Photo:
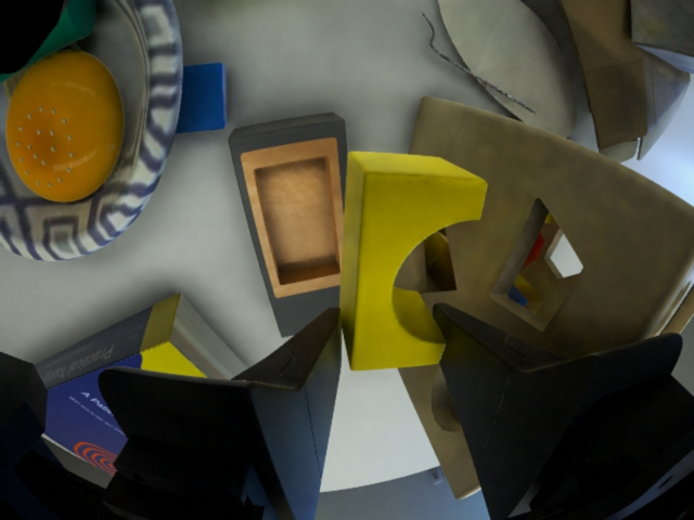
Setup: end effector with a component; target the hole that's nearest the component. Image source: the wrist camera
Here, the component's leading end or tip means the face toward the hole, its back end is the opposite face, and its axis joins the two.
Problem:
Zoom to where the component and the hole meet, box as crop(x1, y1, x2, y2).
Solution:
crop(180, 90, 540, 450)
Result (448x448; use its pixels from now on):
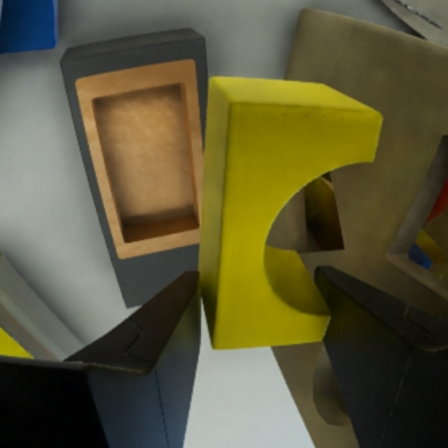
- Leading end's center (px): [256, 189]
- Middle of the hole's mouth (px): [150, 170]
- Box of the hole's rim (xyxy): [90, 81, 200, 243]
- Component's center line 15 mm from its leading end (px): [270, 217]
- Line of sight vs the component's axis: 30°
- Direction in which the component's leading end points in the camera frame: [-0.12, -0.49, 0.86]
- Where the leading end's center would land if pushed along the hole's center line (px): [214, 128]
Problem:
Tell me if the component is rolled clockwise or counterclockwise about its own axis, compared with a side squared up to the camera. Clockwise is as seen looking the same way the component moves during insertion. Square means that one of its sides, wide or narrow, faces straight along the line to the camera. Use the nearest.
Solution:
Clockwise
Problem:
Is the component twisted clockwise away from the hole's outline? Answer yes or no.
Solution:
Yes
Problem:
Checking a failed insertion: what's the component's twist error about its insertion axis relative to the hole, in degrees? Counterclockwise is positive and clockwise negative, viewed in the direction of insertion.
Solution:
-8°
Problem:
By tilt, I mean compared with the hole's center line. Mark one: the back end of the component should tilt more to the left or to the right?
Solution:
right
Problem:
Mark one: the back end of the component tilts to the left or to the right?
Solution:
left
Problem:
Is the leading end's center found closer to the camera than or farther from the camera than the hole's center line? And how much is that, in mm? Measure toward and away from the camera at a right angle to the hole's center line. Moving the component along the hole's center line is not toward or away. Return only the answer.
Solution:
5 mm closer
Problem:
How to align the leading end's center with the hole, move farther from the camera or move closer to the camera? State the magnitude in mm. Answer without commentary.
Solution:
5 mm farther
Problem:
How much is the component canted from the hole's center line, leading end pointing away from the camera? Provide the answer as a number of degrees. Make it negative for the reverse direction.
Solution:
7
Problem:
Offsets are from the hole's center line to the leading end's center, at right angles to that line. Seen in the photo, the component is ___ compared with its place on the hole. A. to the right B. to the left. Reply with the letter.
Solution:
A
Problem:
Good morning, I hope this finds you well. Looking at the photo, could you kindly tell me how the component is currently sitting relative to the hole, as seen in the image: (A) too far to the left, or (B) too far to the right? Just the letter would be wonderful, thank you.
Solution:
B
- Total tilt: 9°
